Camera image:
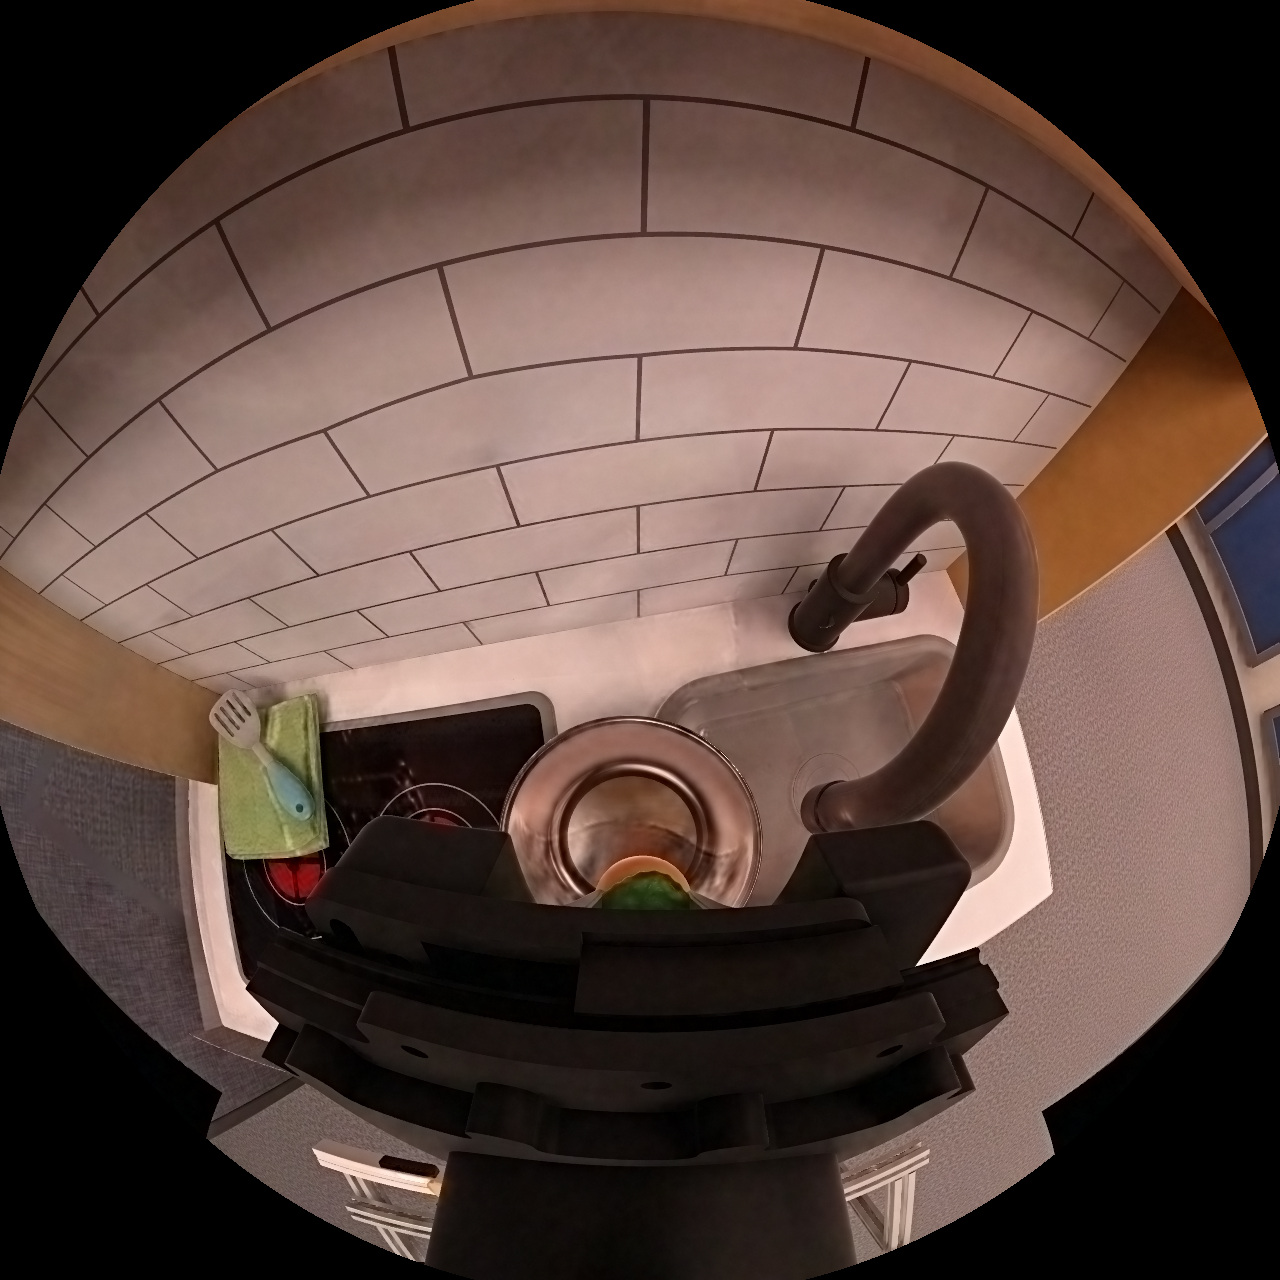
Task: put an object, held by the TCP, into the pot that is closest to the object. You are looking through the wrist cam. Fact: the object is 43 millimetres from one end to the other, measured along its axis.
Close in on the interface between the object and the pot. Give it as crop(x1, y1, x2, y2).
crop(370, 720, 890, 1240)
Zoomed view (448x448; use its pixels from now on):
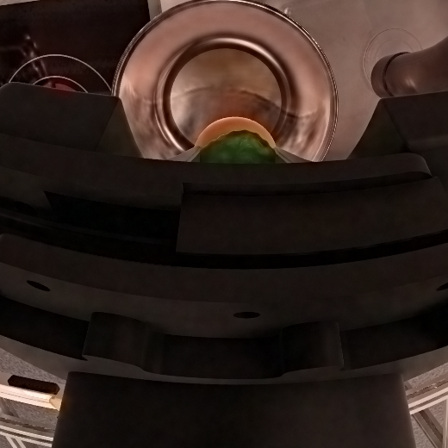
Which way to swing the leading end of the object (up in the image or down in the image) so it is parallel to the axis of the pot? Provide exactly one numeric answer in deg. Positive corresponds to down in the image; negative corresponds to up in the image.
-1
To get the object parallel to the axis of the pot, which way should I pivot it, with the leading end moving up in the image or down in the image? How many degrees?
up, 1°
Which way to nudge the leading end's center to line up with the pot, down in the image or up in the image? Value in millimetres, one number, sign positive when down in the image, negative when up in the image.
-22
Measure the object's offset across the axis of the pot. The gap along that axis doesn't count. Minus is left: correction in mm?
-6 mm
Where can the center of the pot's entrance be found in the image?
x=223, y=106
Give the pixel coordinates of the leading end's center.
x=235, y=153
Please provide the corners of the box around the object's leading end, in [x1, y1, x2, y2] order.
[195, 116, 274, 190]
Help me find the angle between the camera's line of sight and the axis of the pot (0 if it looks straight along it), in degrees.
3°
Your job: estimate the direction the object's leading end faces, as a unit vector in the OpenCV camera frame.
[0.01, 0.39, 0.92]
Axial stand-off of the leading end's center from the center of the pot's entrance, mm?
Hard to tell when looking along the axis: roughly 16 to 37 mm. A side view would help.
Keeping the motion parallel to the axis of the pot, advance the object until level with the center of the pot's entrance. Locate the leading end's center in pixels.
x=234, y=147
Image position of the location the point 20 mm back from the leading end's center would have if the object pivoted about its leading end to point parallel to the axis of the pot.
x=236, y=162
